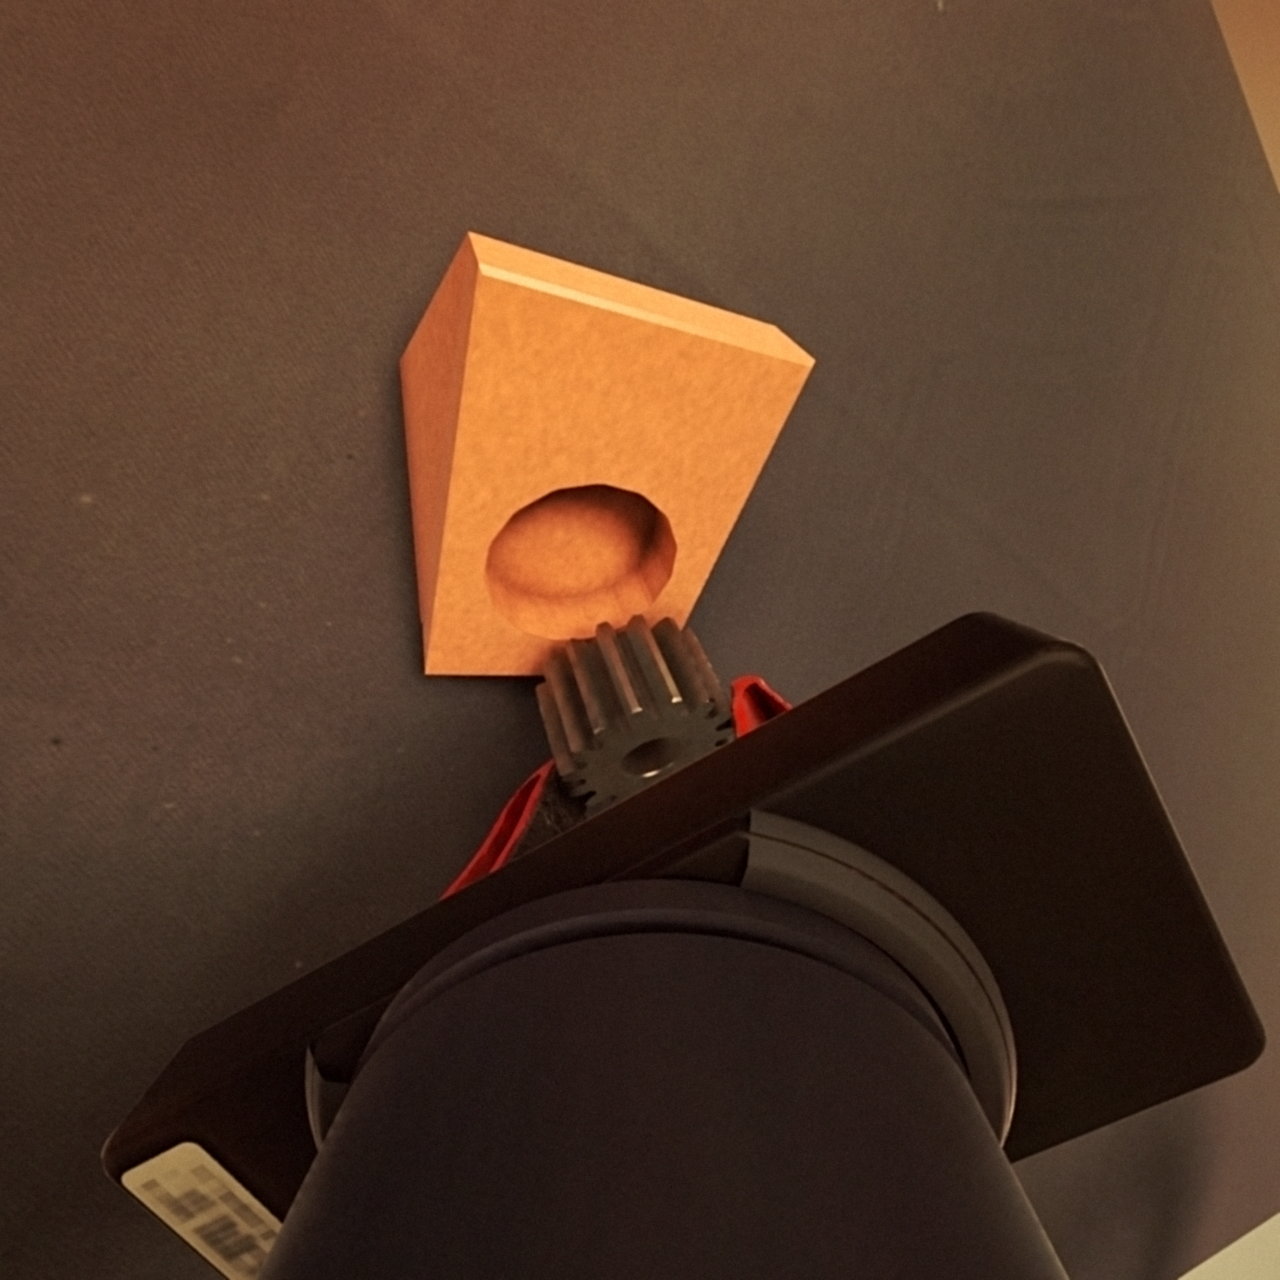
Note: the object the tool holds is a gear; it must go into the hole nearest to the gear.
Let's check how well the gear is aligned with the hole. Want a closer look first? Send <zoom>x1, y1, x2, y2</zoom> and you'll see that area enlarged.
<zoom>320, 340, 850, 870</zoom>
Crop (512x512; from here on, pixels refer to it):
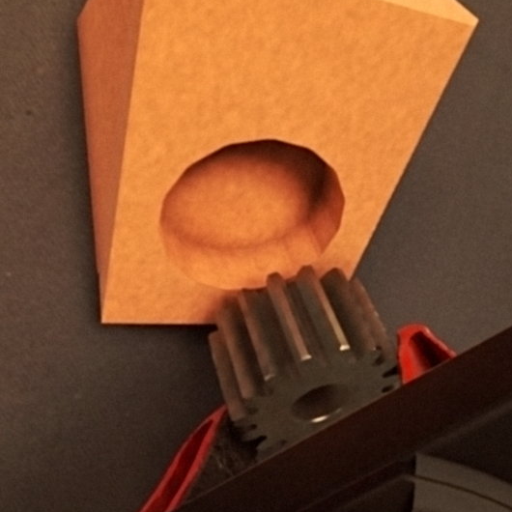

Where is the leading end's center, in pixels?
(289, 322)

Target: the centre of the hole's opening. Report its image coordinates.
(254, 222)

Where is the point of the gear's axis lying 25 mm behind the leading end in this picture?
(321, 403)

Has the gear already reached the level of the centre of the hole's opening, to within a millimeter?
No

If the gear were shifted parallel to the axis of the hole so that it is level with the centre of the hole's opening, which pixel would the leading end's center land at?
(282, 303)

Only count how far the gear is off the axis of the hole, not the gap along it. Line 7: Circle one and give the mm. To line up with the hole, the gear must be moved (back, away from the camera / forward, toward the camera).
Forward, toward the camera, 29.8 mm

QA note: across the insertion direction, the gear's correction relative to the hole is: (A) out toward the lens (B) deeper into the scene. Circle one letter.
A

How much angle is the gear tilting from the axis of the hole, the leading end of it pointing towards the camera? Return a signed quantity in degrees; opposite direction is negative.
3

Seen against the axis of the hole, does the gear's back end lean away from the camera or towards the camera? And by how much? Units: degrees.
Away, 3°

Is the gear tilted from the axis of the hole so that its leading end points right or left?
Left

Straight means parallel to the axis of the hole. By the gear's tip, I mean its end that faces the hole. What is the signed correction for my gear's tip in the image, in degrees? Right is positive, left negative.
2°
